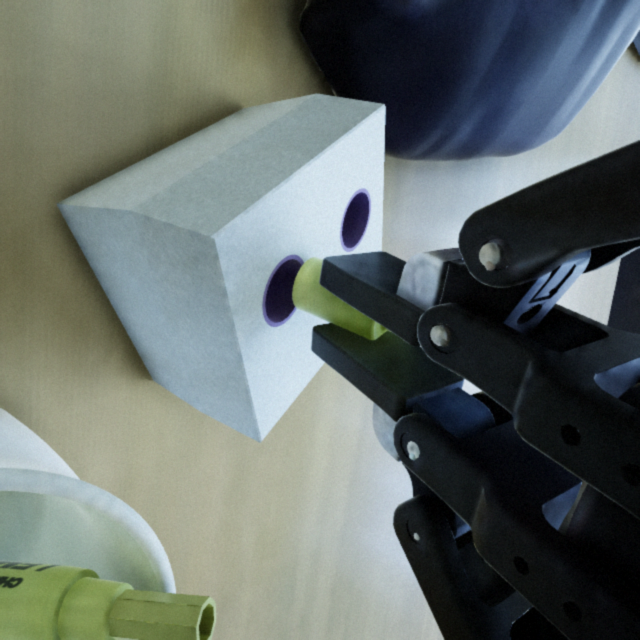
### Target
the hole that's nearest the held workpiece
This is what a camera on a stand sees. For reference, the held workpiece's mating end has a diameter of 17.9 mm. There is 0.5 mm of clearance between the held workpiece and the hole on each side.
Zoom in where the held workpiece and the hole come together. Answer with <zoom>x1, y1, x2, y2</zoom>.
<zoom>210, 200, 360, 350</zoom>
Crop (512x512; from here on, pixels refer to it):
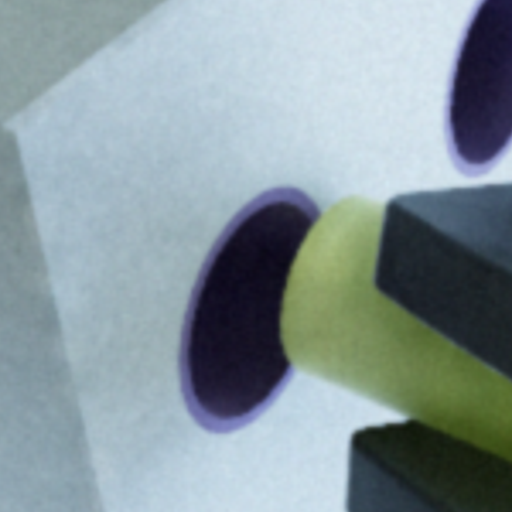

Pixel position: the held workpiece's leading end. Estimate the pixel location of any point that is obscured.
(333, 284)

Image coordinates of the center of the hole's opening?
(257, 311)

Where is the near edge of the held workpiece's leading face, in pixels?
(290, 268)

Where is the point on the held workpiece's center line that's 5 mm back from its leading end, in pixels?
(383, 302)

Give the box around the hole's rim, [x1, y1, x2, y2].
[189, 201, 319, 418]

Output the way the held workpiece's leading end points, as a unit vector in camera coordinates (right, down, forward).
[-0.84, -0.33, 0.43]

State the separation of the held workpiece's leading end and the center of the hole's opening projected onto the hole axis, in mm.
3

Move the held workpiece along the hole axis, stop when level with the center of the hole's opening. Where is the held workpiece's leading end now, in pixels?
(299, 273)

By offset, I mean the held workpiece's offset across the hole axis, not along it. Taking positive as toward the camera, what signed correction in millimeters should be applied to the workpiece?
+5 mm

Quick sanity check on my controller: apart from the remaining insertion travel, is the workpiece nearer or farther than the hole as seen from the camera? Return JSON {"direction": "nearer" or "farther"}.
{"direction": "farther"}

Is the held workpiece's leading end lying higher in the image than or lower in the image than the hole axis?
higher

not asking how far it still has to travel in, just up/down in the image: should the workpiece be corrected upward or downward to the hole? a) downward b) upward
a

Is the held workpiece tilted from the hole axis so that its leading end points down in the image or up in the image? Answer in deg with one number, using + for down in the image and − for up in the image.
0
